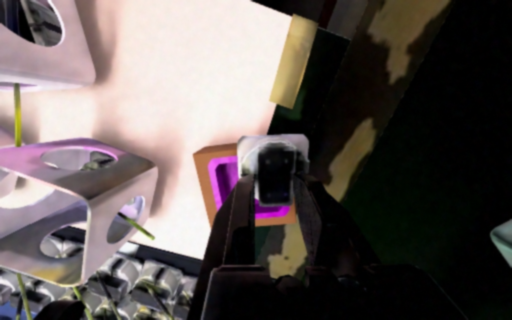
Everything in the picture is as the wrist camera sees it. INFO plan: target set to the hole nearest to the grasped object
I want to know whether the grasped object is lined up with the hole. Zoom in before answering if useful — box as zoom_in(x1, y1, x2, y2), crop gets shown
zoom_in(150, 70, 350, 270)
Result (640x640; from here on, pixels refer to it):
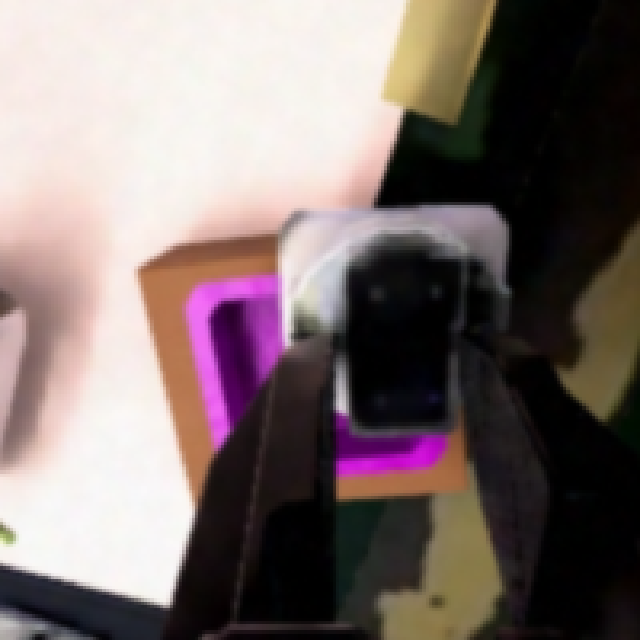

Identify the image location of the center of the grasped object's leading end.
(391, 307)

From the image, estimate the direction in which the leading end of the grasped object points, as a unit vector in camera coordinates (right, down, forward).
[-0.01, -0.30, 0.96]

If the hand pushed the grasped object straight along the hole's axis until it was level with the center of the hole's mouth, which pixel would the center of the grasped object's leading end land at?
(389, 298)

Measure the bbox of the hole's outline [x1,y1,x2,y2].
[203, 278, 428, 468]

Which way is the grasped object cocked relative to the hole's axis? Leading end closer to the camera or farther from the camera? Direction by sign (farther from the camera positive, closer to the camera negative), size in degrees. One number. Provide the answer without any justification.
-0.7

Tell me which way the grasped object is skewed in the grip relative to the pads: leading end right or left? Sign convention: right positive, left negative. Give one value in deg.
-0.6

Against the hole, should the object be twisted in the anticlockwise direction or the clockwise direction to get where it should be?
anticlockwise

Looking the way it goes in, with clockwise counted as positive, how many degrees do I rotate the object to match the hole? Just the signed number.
-6.2

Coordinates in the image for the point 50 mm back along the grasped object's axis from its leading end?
(424, 418)

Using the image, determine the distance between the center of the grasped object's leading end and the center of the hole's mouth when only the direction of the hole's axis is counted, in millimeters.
6.3 mm

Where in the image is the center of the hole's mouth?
(319, 379)

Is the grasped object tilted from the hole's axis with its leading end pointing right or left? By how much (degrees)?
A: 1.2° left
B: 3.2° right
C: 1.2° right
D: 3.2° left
D

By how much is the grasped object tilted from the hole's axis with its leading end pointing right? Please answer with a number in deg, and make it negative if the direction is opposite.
-3.2

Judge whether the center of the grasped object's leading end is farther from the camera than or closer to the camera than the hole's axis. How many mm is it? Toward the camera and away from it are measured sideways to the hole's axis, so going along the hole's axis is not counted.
closer, 23.3 mm

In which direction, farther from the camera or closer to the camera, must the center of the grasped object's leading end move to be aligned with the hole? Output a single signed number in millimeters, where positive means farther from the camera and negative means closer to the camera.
23.3

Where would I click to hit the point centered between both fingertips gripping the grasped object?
(400, 320)
